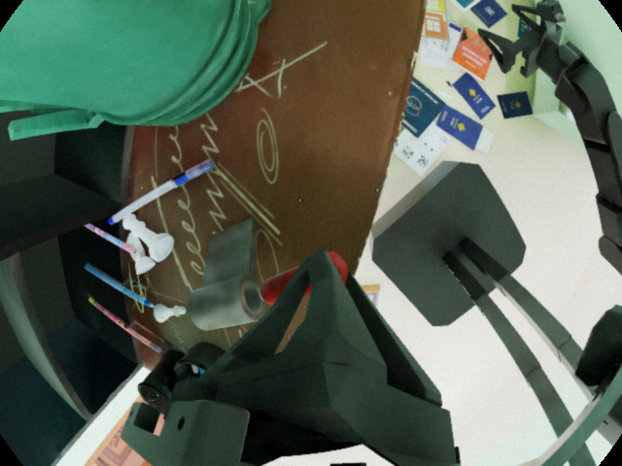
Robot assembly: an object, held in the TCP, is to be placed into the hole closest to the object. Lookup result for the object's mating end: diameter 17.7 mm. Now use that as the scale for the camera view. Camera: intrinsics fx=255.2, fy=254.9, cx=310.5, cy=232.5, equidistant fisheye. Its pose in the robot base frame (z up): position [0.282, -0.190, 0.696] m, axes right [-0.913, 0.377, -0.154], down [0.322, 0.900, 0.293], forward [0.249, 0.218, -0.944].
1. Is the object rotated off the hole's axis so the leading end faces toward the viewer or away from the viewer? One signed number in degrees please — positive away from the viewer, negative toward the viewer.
+26

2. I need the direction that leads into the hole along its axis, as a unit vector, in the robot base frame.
[1.00, 0.00, 0.00]

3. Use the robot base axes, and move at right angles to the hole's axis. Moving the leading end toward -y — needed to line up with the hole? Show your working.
Move toward the bottom of the picture ≈ -0.3 mm, along [0.00, 0.91, 0.40]
Move away from the viewer ≈ -8.1 mm, along [0.00, 0.40, -0.91]
y: -0.3 × 0.91 + -8.1 × 0.4 = -3.5 mm
Answer: yes

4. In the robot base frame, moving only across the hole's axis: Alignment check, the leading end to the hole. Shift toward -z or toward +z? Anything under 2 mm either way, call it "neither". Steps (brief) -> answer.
Move toward the bottom of the picture ≈ -0.3 mm, along [0.00, 0.91, 0.40]
Move away from the viewer ≈ -8.1 mm, along [0.00, 0.40, -0.91]
z: -0.3 × 0.4 + -8.1 × -0.91 = 7.3 mm
Answer: +z

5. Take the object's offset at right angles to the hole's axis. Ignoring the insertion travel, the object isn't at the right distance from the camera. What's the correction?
Bring it closer to the camera.

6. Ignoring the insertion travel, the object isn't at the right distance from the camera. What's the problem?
It's too far from the camera.

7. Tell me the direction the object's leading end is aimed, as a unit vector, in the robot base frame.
[0.90, 0.21, -0.39]
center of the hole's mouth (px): (252, 297)
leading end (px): (264, 294)
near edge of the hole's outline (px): (245, 299)
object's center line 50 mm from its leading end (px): (316, 276)
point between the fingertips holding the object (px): (328, 268)
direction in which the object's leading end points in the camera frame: [-0.68, 0.37, 0.64]
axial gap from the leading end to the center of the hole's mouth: 4.8 mm
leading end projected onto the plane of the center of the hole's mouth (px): (258, 296)
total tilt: 26 degrees
